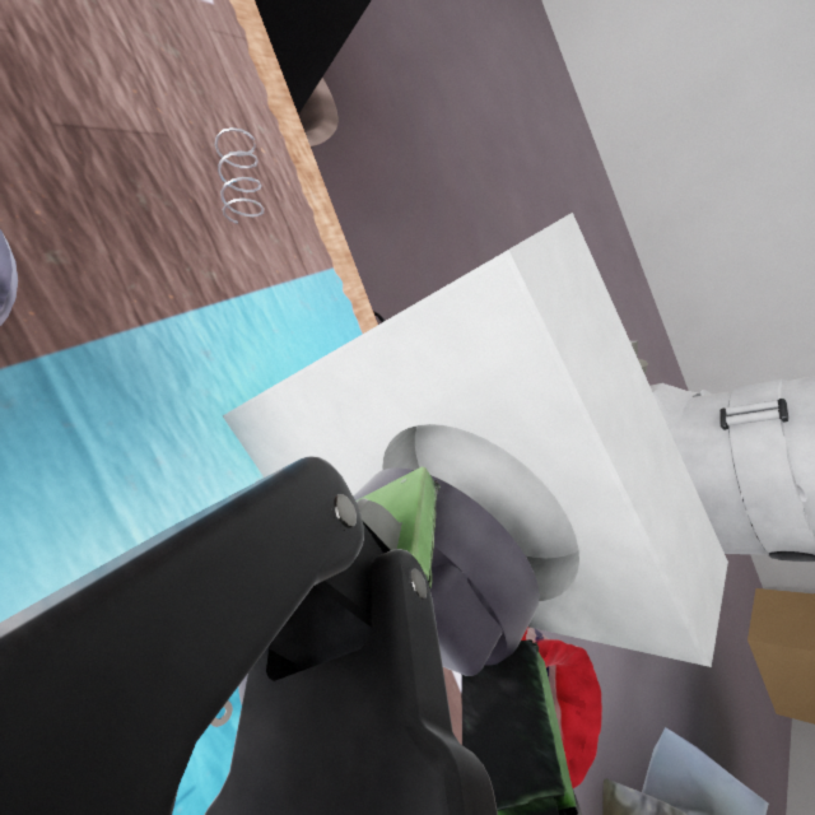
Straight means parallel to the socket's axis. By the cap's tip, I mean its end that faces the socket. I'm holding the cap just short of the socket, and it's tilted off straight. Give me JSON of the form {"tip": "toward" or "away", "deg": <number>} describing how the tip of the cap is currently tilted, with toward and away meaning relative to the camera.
{"tip": "toward", "deg": 3}
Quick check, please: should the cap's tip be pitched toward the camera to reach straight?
No
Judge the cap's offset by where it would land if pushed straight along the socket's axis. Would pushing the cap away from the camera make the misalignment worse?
Yes
